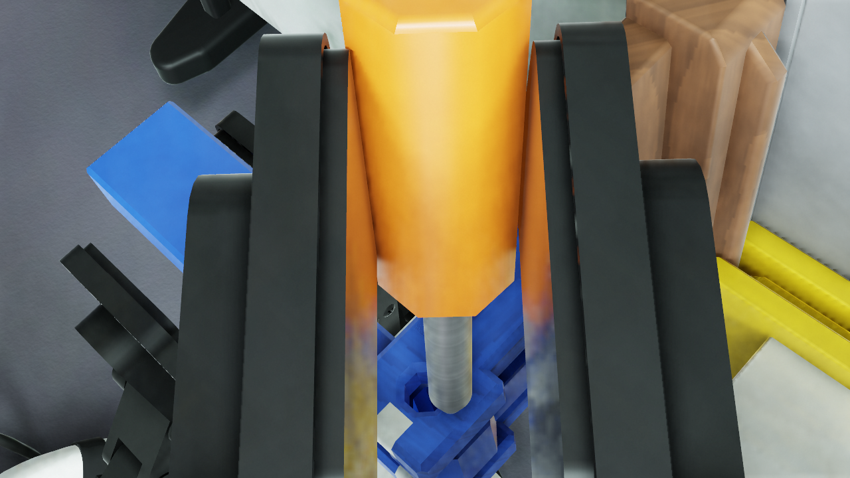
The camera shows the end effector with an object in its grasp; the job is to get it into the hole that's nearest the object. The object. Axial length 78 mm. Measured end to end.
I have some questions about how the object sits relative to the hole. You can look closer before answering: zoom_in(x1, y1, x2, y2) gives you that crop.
zoom_in(330, 228, 580, 478)
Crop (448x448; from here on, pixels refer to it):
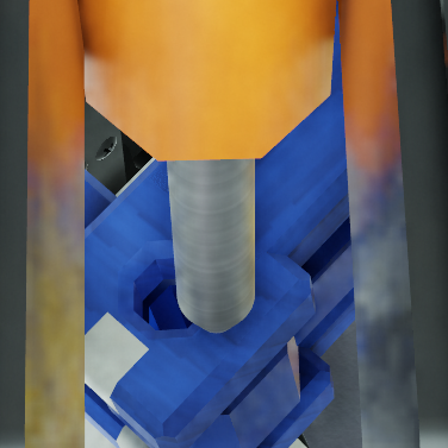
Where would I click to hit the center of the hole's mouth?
(169, 288)
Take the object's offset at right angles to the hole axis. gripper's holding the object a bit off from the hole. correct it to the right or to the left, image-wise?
to the left
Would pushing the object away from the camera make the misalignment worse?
No
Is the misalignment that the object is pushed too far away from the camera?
No
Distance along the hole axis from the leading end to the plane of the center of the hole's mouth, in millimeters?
8 mm
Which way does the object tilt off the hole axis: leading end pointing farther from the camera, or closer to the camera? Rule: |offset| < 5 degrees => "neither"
neither
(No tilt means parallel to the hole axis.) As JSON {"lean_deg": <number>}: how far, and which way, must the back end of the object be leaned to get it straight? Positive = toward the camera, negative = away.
{"lean_deg": 3}
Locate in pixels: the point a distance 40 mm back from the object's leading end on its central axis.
(205, 22)
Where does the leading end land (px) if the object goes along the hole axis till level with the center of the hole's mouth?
(228, 352)
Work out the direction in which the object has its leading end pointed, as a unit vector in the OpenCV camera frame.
[0.04, 0.58, 0.81]
